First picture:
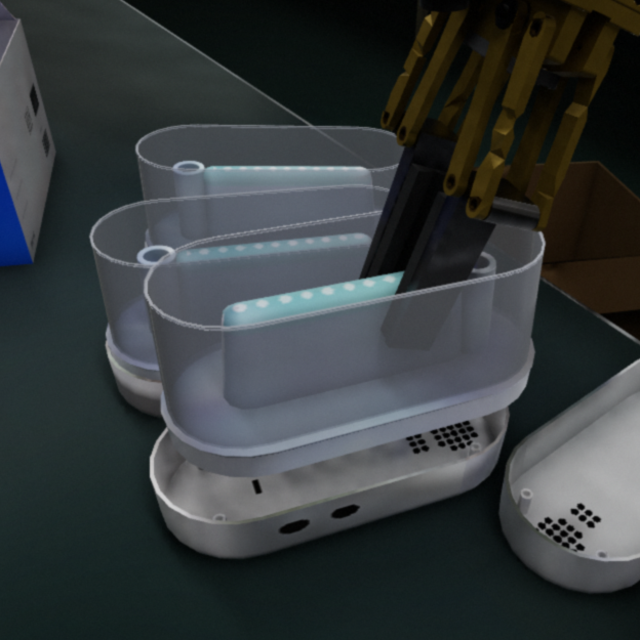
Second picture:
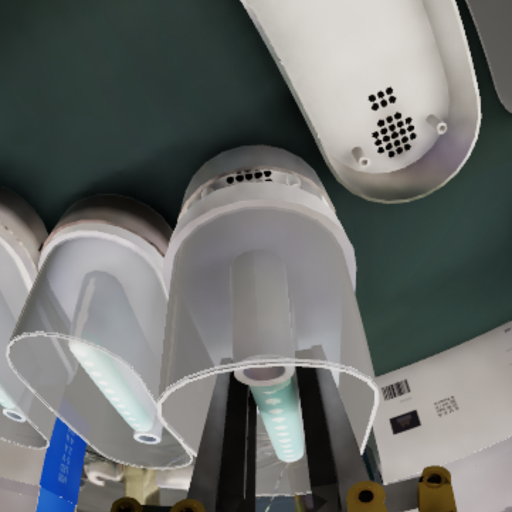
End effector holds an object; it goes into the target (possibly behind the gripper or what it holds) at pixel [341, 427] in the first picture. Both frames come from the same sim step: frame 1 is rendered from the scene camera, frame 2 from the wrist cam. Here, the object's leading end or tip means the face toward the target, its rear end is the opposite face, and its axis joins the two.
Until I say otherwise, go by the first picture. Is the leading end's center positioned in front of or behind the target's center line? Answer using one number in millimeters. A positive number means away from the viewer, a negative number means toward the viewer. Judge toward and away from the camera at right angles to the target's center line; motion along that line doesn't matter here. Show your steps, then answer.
The first picture: leading end at (359, 388), target at (341, 427)
The second picture: leading end at (272, 325), target at (271, 303)
Let g be the gap along the axis, d the offset away from the first picture's camera, and s the offset to the right in the first picture
s ≈ 8.6 mm
In the first picture it looks 18.6 mm out along the axis: 0.7 g + 0.72 d - 0.01 s = 18.6
In the second picture it looks 11.5 mm out along the axis: 0.75 g - 0.19 d - 0.64 s = 11.5
Solving: g = 23.5 mm, d = 3.1 mm
So: 3.1
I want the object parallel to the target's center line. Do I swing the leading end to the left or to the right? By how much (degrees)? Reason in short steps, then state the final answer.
Leading end at (359, 388)
50 mm back along its center line: (359, 303)
If it were straight, that would be at (362, 304)
The difference has a component of 2.7 px to the left
At about 2.3 px/mm, that's 2.7 / 2.3 = 1.2 mm
Its rear end leans asin(1.2 / 50) = 1° that way, so its leading end points to the right
So: left, 1°
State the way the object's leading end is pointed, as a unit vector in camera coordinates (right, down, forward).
[-0.06, 0.78, 0.63]
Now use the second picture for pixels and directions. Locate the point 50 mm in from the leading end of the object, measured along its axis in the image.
(280, 411)
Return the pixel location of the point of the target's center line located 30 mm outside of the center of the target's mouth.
(275, 344)
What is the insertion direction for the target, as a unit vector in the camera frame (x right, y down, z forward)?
[-0.05, -0.63, 0.78]
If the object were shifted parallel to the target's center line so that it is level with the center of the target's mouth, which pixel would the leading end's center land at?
(269, 293)
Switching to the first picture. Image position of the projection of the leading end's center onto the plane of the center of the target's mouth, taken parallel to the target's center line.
(358, 423)
